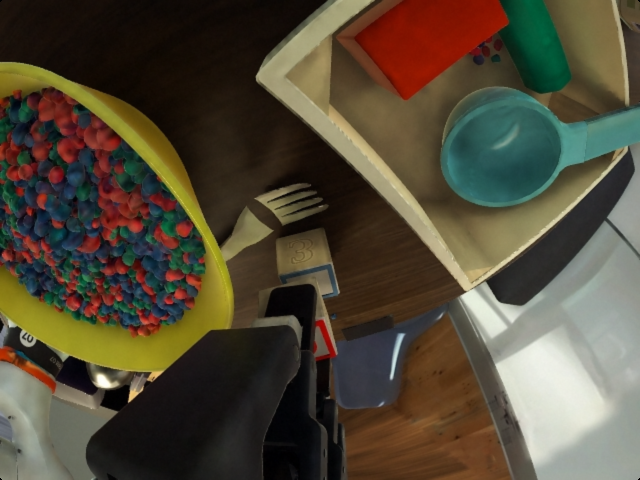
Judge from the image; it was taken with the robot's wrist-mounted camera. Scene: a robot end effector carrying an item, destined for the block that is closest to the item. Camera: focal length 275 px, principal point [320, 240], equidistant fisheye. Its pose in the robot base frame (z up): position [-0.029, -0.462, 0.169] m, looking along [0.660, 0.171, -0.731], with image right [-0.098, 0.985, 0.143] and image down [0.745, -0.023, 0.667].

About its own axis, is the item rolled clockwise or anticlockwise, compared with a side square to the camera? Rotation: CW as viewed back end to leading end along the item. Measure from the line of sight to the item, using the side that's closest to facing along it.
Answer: Anticlockwise

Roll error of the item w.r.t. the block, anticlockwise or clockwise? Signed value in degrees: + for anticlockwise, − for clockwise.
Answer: 1

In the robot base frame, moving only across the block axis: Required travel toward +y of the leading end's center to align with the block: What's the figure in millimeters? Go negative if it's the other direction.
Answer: 9.8

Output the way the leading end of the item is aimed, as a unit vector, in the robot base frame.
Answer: [0.21, 0.01, -0.98]

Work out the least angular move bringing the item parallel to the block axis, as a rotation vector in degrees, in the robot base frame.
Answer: [-1, 12, 0]

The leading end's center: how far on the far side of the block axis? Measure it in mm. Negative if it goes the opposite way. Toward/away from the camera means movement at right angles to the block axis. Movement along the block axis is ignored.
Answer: -0.5

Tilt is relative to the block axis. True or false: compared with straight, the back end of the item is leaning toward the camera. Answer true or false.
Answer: true

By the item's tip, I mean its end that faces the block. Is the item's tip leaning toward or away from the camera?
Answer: It's leaning away from the camera.

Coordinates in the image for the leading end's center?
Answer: [294, 303]

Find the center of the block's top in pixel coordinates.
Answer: [310, 287]

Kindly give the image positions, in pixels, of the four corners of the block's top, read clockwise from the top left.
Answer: [278, 277], [331, 264], [339, 295], [293, 305]

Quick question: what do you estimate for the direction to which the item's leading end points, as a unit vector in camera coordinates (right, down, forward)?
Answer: [-0.15, -0.50, 0.85]

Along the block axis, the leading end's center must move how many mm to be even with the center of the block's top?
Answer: 10.1 mm

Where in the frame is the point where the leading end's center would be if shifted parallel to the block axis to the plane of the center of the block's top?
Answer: [293, 288]
